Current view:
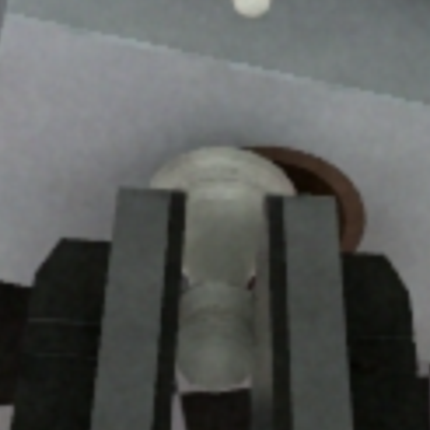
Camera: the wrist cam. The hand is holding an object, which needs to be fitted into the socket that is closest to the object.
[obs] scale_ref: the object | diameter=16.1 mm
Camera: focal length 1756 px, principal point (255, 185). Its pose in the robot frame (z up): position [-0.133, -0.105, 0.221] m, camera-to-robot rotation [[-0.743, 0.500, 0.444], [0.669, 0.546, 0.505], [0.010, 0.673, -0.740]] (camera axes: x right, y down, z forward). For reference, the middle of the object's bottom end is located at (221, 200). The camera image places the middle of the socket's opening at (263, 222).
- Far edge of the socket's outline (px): (263, 280)
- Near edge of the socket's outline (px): (264, 161)
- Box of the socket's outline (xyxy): [181, 161, 346, 280]
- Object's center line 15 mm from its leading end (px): (217, 300)
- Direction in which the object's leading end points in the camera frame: [0.01, -0.67, 0.75]
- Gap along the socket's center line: 2.5 mm

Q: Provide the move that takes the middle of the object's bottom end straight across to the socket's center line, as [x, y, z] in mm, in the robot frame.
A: [0.4, 7.3, 0.0]

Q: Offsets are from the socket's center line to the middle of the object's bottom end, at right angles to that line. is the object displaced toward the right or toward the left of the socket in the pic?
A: toward the left

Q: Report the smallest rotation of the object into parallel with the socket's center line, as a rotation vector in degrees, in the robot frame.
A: [-1, -1, 0]

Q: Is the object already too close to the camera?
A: Yes

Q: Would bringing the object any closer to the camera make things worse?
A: Yes

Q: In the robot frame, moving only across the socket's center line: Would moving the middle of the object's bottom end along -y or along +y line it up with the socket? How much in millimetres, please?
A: 7.3 mm +y

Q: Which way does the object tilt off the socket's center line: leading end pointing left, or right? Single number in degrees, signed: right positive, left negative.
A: 1
